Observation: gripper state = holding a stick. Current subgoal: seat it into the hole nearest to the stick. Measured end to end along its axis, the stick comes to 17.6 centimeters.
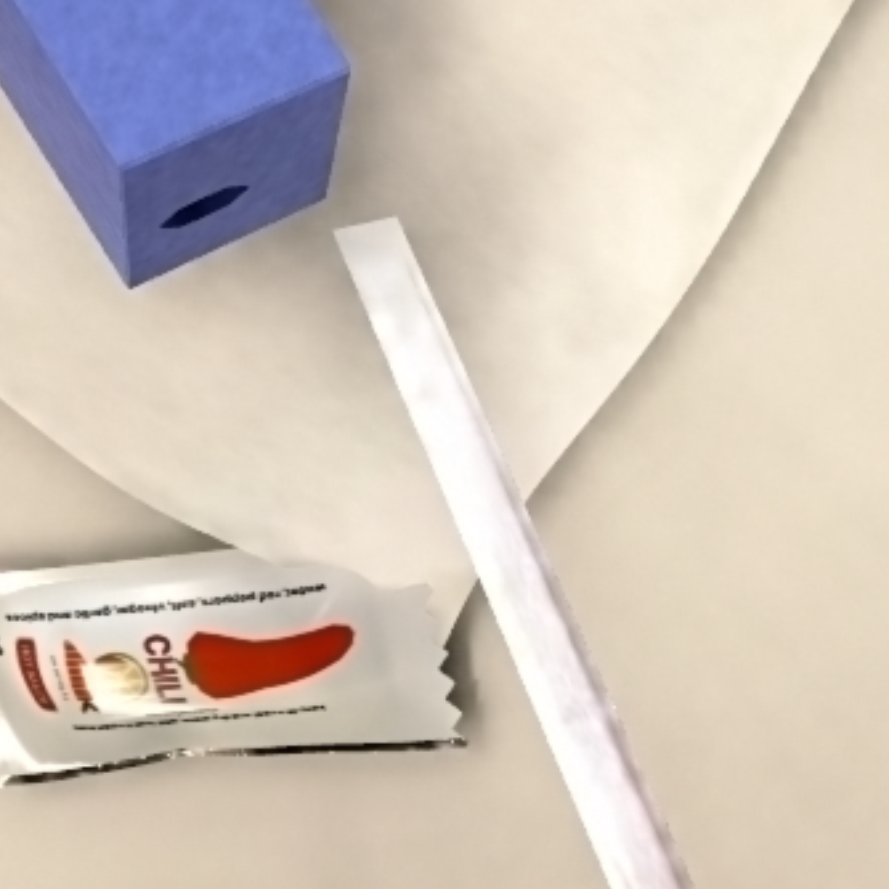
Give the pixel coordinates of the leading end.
(364, 223)
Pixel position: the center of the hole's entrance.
(204, 206)
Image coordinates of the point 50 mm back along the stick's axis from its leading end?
(504, 544)
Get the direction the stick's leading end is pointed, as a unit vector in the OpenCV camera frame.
[-0.40, -0.84, 0.36]
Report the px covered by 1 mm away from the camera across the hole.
3.1
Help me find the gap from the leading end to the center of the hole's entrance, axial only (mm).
11.3 mm
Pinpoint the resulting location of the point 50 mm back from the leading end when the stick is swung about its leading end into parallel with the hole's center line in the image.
(572, 551)
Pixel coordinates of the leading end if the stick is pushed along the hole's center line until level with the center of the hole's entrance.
(318, 150)
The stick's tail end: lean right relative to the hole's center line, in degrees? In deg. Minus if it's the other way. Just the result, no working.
-8
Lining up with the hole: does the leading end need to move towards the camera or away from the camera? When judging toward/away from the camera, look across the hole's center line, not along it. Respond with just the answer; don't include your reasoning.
towards
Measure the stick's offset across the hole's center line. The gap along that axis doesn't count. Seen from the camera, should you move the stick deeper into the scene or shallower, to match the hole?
Shallower
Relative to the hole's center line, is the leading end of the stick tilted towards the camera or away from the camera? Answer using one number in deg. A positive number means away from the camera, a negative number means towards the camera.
20
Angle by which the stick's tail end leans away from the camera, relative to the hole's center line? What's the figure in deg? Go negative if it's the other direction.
-20
